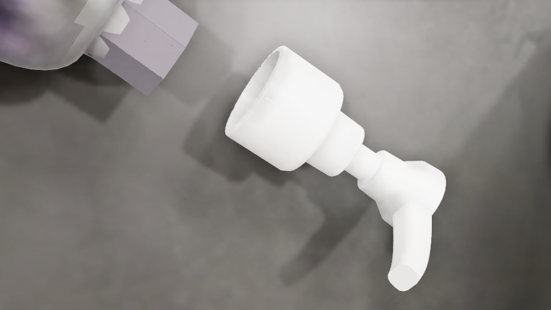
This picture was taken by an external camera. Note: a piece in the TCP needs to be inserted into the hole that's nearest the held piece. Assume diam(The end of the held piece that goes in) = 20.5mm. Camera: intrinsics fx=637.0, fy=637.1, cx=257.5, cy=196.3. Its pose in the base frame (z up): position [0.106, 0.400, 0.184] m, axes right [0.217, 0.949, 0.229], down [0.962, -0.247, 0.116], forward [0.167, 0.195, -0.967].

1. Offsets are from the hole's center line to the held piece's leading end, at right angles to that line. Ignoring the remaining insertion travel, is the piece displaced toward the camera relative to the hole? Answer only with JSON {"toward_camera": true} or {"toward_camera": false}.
{"toward_camera": true}
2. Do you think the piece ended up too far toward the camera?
Yes
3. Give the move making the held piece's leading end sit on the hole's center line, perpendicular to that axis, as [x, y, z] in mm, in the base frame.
[-3.9, 3.9, -6.2]
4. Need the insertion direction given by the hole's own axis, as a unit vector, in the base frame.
[0.71, 0.71, 0.00]
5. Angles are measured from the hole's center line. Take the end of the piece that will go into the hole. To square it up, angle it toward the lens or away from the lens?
Toward the lens
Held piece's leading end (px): (171,58)
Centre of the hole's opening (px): (253,89)
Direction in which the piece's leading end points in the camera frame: [0.78, 0.53, 0.33]
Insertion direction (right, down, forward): [0.82, 0.51, 0.25]
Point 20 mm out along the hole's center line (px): (186,45)
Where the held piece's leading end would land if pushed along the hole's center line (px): (247,107)
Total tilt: 5°
